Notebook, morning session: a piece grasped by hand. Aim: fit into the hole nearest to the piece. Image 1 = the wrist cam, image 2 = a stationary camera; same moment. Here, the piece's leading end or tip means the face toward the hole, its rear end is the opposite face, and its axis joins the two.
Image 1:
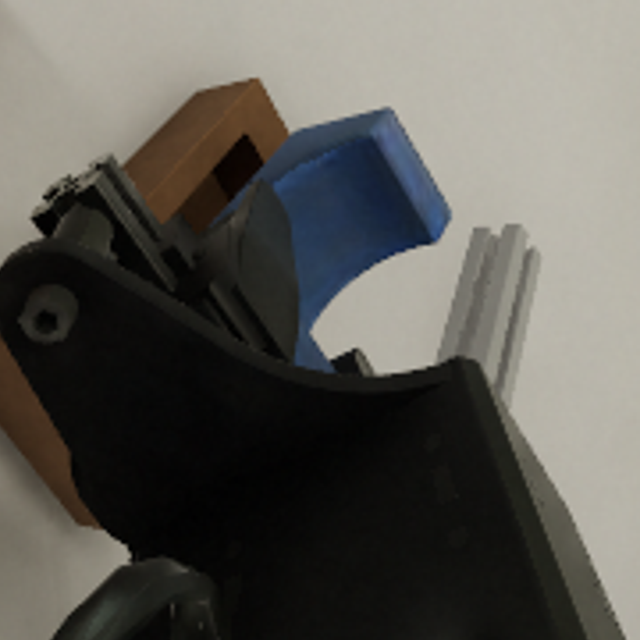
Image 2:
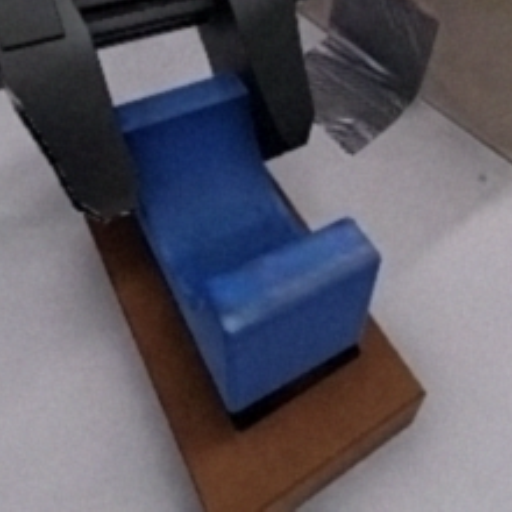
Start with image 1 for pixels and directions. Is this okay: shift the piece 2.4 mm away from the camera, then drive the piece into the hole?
No. That move goes the wrong way. Tilt the piece's rear end 6° away from the camera, pivoting on its leading end. Move the piece 2.4 mm toward the camera. Then slide it straight in.
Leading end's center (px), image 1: (256, 266)
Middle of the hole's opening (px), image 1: (208, 270)
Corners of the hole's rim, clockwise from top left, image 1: (246, 130), (304, 232), (162, 439), (79, 321)
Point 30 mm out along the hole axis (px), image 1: (317, 262)
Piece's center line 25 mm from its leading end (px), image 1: (344, 257)
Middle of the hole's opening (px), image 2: (236, 275)
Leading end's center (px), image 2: (232, 260)
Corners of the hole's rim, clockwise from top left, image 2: (130, 210), (236, 163), (363, 353), (237, 435)
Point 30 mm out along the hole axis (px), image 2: (228, 205)
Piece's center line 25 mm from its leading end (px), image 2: (230, 185)
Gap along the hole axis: 11.7 mm
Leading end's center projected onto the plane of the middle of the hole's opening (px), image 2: (235, 285)
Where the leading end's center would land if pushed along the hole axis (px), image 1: (216, 269)
